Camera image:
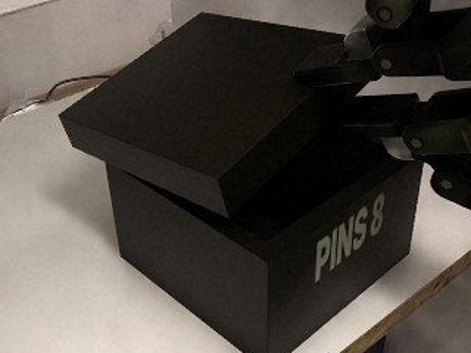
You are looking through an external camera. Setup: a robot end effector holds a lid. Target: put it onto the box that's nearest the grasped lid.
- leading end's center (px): (217, 113)
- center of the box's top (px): (260, 155)
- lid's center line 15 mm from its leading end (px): (209, 85)
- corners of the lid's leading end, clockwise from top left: (71, 146), (209, 42), (374, 76), (229, 218)
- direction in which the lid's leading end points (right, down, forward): [0.26, 0.76, 0.59]
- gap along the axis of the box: 13.0 mm
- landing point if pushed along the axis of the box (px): (218, 137)

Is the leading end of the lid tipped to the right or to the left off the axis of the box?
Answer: right

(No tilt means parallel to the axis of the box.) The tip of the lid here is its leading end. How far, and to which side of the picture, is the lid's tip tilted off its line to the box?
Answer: 10.2° to the right

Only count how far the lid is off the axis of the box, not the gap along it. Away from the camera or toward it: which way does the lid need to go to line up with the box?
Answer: toward

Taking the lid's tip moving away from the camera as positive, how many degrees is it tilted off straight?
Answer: 5.9°

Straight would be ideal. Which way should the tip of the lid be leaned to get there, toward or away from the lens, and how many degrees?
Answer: Toward the lens, 5.9°

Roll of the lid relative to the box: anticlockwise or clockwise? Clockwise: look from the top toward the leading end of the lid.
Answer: anticlockwise

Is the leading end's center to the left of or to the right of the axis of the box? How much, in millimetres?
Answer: left, 18.6 mm

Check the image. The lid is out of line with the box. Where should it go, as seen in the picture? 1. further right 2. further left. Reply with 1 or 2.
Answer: 1
